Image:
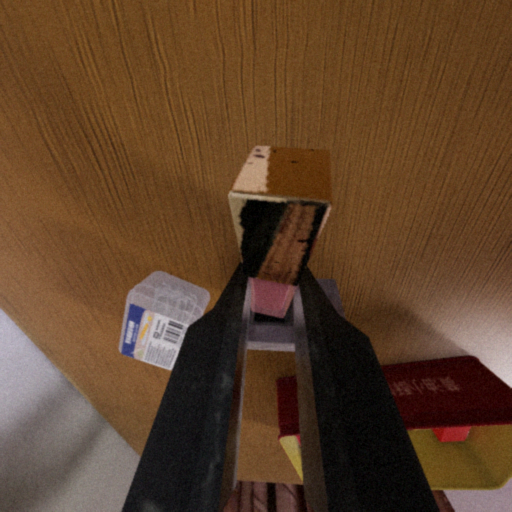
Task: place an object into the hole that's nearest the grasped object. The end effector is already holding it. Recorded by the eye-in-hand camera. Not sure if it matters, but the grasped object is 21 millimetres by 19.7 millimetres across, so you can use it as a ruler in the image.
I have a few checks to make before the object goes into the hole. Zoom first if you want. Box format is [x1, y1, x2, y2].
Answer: [210, 220, 390, 400]
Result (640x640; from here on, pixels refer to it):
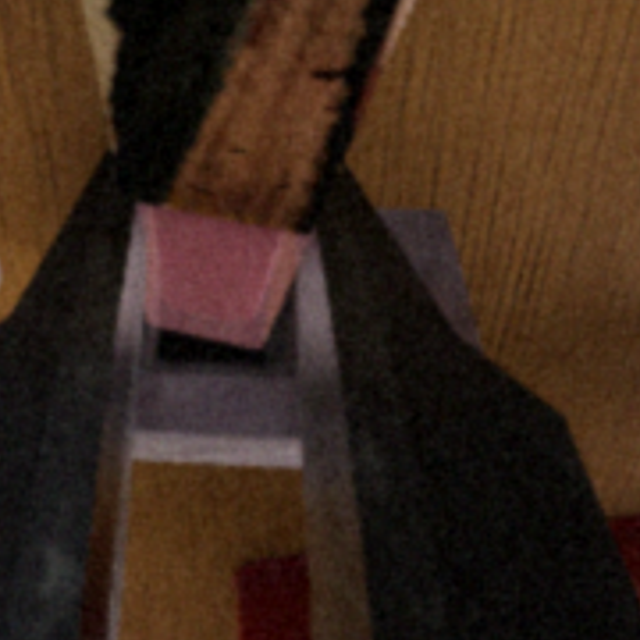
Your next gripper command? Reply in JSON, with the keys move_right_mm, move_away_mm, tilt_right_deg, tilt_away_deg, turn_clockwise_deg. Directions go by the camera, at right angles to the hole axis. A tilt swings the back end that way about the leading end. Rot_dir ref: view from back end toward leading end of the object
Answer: {"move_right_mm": 0.4, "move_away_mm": 0.0, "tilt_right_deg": 0, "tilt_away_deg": 1, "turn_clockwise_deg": -10}
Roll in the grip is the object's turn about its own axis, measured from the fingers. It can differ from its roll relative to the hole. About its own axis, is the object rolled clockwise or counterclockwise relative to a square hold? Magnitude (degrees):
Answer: 10° clockwise
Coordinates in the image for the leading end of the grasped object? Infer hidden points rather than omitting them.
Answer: (214, 278)
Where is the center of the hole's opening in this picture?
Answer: (215, 291)
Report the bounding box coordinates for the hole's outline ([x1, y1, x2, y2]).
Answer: [146, 228, 285, 366]
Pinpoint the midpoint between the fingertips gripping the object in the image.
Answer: (219, 138)
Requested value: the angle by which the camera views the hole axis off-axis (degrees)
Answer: 20
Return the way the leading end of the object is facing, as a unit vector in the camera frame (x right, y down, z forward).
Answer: [0.03, 0.57, 0.82]
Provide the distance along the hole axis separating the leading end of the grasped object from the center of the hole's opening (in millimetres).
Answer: 6.5
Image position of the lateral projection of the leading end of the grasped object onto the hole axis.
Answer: (216, 279)
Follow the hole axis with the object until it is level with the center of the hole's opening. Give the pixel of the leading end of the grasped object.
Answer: (213, 291)
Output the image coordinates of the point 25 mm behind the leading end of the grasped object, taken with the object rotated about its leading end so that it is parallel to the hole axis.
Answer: (219, 213)
